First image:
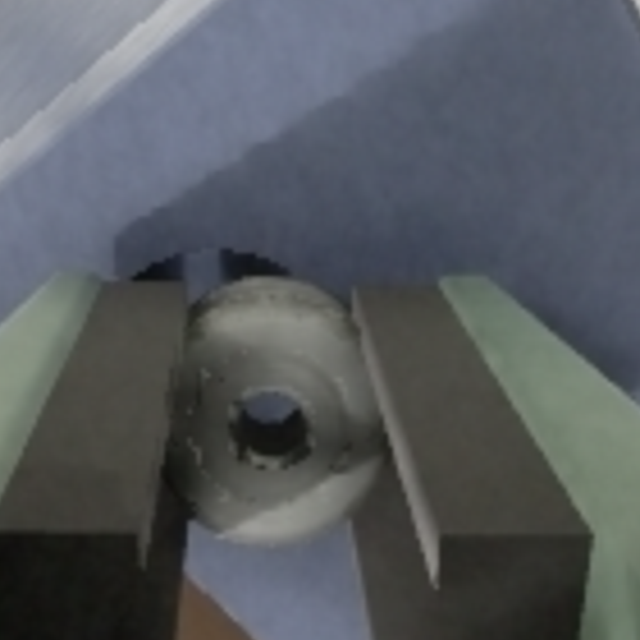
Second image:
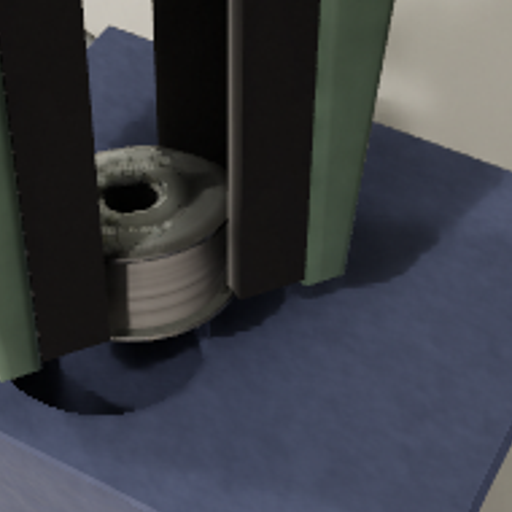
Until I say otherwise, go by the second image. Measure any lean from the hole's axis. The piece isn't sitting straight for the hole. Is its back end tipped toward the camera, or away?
Away
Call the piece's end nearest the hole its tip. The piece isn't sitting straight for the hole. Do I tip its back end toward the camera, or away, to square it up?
Toward
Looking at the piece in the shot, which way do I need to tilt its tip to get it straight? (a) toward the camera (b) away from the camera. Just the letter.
b
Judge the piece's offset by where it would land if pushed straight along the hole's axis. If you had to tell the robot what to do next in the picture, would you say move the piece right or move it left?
I'd say move it left.
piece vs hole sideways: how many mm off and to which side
4.5 mm, right
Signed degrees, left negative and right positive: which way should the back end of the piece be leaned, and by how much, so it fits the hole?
+8°
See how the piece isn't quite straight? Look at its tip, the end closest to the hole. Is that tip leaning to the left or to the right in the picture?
Right
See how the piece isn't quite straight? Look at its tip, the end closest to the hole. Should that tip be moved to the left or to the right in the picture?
Left
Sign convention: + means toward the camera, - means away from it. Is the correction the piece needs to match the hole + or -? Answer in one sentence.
The correction is +.
